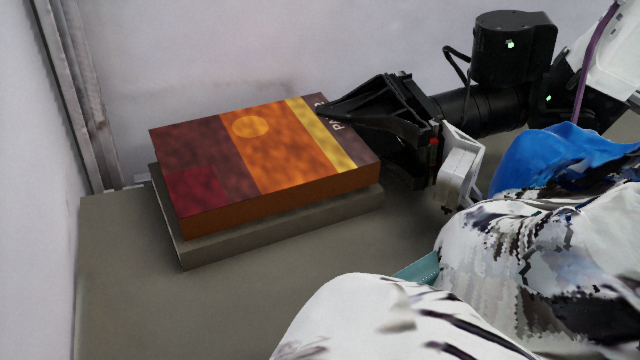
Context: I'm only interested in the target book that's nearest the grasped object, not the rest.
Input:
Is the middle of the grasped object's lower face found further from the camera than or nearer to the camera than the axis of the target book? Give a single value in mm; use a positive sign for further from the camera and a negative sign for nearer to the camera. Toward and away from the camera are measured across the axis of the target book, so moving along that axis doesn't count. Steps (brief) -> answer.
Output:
Bottom at (263, 166), target book at (265, 177)
Gap along the axis ≈ 7.0 mm
Pushed straight on, it lands at (263, 172)
Its miss has a component of 4.8 px further from the camera
Scale that way ≈ 0.64 px/mm
Offset = 4.8 / 0.64 = 7.5 mm
So: +7.5
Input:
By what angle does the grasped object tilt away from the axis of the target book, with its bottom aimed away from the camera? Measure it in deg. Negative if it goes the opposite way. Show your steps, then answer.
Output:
If it were straight, the grasped object would be seen about 52° from end-on
It's seen about 50° from end-on
Its rear end leans 52 - 50 = 2° nearer to the camera, so its bottom points further from the camera
So: +2
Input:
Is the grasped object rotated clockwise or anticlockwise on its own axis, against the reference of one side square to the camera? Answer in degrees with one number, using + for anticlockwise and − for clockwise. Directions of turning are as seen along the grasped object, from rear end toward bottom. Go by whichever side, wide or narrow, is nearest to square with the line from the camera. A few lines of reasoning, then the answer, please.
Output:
Across its bottom, its midline runs from (167, 192) to (346, 144)
Square to the camera, that would run from (166, 172) to (356, 161)
So it's rolled about 18° anticlockwise
So: +18
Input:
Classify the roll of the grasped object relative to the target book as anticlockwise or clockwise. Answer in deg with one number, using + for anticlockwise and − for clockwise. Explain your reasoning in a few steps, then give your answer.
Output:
Across its bottom, its midline runs from (167, 192) to (346, 144)
Matched to the target book, that would run from (168, 194) to (345, 143)
So it's rolled about 1° clockwise
So: -1
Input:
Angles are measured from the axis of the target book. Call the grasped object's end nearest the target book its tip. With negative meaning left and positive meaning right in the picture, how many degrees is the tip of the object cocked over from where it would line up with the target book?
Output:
2°
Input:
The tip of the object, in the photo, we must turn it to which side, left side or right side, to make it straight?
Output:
left
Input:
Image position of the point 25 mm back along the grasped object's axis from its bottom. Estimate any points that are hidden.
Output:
(262, 146)
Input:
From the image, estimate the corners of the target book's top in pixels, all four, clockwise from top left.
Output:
(146, 163), (325, 123), (386, 190), (179, 254)
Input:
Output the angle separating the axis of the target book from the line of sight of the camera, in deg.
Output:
51°
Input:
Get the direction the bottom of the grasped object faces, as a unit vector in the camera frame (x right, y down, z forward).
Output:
[-0.04, 0.75, 0.66]
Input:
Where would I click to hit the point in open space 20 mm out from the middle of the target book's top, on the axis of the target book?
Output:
(264, 161)
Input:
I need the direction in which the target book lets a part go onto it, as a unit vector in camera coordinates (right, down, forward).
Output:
[-0.06, 0.77, 0.64]
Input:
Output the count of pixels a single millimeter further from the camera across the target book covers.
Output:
0.6
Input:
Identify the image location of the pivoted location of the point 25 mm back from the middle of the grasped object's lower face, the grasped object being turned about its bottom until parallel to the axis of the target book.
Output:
(263, 146)
